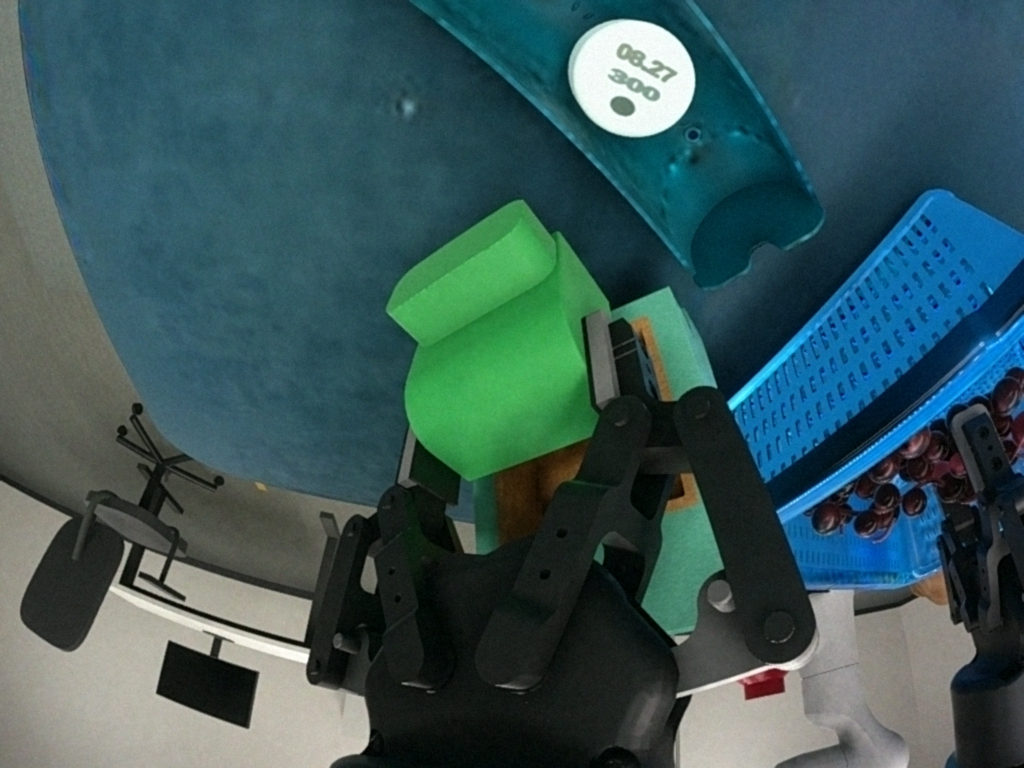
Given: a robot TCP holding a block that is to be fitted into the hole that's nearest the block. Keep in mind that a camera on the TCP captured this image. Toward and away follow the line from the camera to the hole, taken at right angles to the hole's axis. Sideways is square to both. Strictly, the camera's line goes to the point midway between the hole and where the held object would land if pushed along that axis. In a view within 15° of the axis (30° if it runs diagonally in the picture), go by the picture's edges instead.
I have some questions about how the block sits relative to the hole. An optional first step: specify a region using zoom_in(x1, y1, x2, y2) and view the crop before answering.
zoom_in(310, 100, 780, 570)
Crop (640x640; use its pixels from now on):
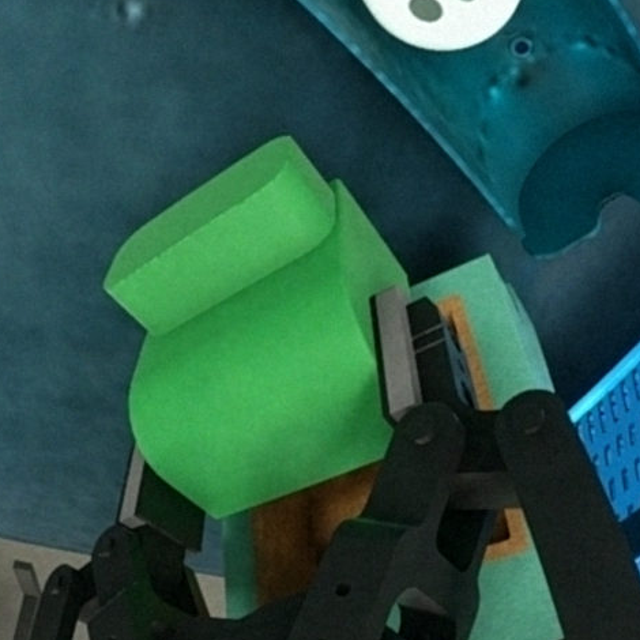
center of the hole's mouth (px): (363, 454)
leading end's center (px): (316, 390)
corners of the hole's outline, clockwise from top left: (252, 390), (450, 308), (511, 539), (268, 601)
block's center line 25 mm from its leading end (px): (261, 331)
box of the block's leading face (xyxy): [214, 273, 433, 520]
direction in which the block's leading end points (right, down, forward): [0.58, 0.60, 0.55]
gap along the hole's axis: 12 mm
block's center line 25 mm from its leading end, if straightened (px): (265, 349)
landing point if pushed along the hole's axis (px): (337, 407)

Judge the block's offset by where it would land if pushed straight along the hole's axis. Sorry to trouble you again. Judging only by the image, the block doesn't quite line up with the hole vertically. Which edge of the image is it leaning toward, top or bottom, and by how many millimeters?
Top, 6 mm

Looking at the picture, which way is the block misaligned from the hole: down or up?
Up

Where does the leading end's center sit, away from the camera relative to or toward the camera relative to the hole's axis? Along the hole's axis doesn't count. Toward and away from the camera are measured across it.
away

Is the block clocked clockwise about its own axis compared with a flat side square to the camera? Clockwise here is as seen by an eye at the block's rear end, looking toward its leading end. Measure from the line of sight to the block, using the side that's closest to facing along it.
yes

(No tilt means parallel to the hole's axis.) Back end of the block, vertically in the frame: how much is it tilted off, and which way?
7°, up

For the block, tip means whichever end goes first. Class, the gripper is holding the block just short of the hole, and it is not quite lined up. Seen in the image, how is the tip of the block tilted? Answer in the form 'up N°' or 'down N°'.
down 7°

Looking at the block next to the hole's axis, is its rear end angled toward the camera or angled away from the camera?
away
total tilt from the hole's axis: 16 degrees
